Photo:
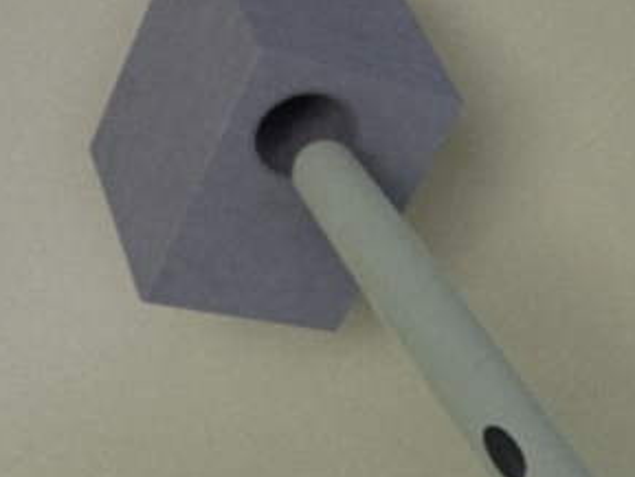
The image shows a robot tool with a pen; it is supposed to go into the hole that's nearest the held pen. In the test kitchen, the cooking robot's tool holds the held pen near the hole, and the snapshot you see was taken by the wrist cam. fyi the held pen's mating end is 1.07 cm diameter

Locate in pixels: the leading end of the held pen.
(315, 159)
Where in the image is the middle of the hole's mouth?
(304, 135)
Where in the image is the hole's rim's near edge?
(286, 98)
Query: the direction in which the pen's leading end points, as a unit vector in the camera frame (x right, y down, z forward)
[-0.53, -0.73, 0.43]
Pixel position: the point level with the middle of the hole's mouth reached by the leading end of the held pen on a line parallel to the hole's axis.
(310, 147)
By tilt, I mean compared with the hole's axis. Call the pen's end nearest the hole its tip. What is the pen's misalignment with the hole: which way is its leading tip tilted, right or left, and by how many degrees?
Left, 8 degrees
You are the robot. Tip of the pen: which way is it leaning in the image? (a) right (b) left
b
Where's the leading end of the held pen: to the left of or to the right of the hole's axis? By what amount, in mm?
0 mm
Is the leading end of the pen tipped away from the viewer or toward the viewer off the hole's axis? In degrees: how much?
toward, 8°
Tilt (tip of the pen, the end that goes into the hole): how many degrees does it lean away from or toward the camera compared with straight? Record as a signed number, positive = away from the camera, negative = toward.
-8°
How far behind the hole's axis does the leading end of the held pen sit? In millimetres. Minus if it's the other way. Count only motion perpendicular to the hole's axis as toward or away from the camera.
3
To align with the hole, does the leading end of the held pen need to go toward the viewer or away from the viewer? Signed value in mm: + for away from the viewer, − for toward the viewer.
-3
